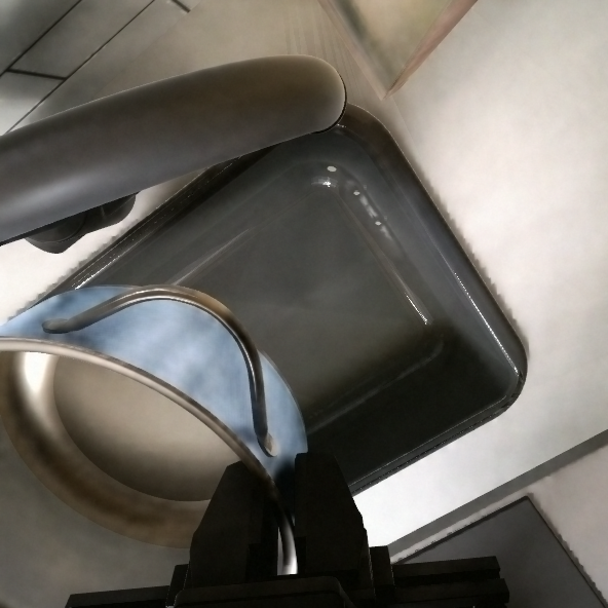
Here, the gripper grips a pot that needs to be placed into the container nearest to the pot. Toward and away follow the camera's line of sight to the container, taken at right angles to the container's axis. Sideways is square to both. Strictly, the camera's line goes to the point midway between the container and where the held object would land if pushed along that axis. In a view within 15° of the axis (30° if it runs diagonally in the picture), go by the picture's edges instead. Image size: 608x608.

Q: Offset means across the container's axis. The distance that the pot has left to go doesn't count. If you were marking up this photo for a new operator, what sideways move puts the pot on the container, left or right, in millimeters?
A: Right, 24 mm
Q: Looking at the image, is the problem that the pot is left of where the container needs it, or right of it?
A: It's left of it.
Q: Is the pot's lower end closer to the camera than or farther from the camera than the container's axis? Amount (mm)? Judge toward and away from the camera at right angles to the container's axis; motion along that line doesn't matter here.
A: 10 mm closer
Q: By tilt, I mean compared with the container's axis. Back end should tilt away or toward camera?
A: toward
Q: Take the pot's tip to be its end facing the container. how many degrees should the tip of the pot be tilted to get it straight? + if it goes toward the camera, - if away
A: -10°
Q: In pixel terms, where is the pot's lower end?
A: (161, 417)
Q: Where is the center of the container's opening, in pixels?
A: (247, 379)
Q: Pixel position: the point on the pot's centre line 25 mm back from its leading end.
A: (128, 464)
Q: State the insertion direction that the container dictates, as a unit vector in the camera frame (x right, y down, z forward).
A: [0.04, -0.34, 0.94]
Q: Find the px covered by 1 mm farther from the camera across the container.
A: 1.8
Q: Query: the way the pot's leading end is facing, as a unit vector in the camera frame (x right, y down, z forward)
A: [0.15, -0.46, 0.88]
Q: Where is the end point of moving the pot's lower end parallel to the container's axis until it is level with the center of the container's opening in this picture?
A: (212, 340)
